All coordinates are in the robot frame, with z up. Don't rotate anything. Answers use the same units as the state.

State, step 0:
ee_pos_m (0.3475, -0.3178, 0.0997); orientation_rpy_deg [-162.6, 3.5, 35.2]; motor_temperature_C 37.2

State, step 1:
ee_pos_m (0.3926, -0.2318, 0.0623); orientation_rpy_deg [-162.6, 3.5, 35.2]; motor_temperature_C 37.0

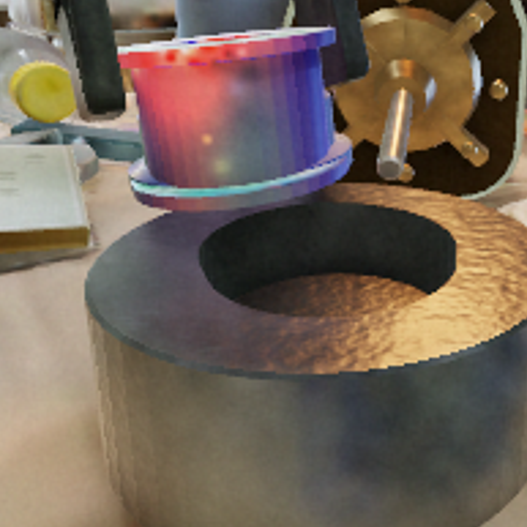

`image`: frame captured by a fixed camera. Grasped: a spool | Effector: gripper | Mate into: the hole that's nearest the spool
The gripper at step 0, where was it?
(0.3475, -0.3178, 0.0997)
